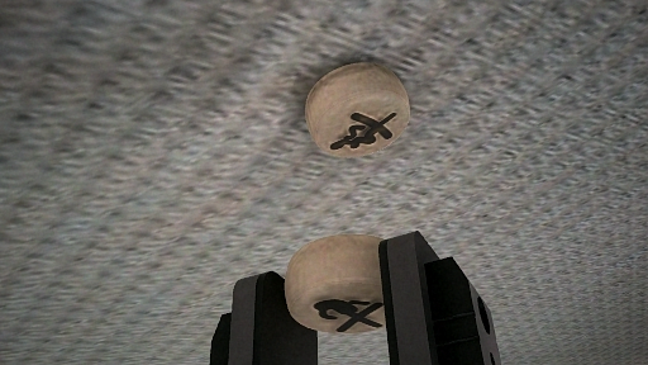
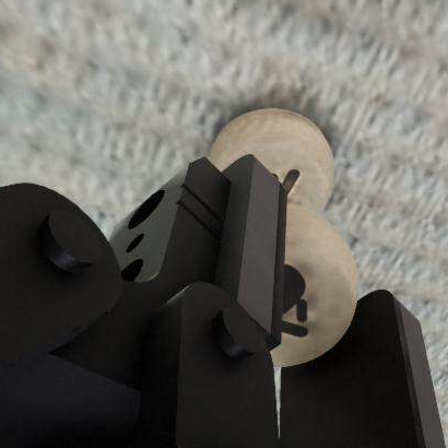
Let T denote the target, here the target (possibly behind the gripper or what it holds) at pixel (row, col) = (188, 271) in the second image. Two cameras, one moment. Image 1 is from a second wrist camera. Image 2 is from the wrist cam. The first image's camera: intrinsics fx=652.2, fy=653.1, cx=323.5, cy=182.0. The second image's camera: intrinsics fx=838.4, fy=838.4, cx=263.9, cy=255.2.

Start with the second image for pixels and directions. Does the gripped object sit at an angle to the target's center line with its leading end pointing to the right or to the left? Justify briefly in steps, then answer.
Leading end at (274, 266)
10 mm back along its center line: (272, 304)
If it were straight, that would be at (275, 314)
The difference has a component of 2.6 px to the left
At about 6.91 px/mm, that's 2.6 / 6.91 = 0.4 mm
Its back end leans asin(0.4 / 10) = 2° that way, so its leading end points to the right
So: right

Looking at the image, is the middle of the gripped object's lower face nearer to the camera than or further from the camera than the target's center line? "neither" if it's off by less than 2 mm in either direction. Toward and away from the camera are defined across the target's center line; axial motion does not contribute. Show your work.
The second image: leading end at (274, 266), target at (271, 188)
The first image: leading end at (347, 261), target at (363, 128)
Let g be the gap along the axis, d the offset away from the second image's camera, and s the offset to the right in the second image
s ≈ 0.1 mm
In the second image it looks 12.1 mm out along the axis: 0.63 g + 0.77 d = 12.1
In the first image it looks -11.6 mm across the axis (right is positive): 0.87 d + 0.49 s = -11.6
Solving: g = 35.6 mm, d = -13.4 mm
So: nearer

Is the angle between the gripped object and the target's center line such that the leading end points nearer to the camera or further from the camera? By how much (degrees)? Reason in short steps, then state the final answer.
If it were straight, the gripped object would be seen about 45° from end-on
It's seen about 33° from end-on
Its back end leans 45 - 33 = 12° nearer to the camera, so its leading end points further from the camera
So: further, 12°
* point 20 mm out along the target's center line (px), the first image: (386, 197)
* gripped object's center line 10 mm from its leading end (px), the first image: (350, 308)
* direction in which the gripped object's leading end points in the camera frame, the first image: [-0.03, -0.81, 0.58]
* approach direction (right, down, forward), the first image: [-0.23, -0.80, 0.56]
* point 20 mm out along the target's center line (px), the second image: (273, 259)
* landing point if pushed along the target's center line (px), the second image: (270, 131)
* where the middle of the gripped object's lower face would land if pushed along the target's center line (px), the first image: (309, 129)

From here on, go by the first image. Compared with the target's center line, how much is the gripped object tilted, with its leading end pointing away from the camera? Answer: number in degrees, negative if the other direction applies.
3

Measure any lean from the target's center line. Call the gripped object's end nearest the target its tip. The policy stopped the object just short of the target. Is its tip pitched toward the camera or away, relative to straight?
Its tip is pitched away from the camera.
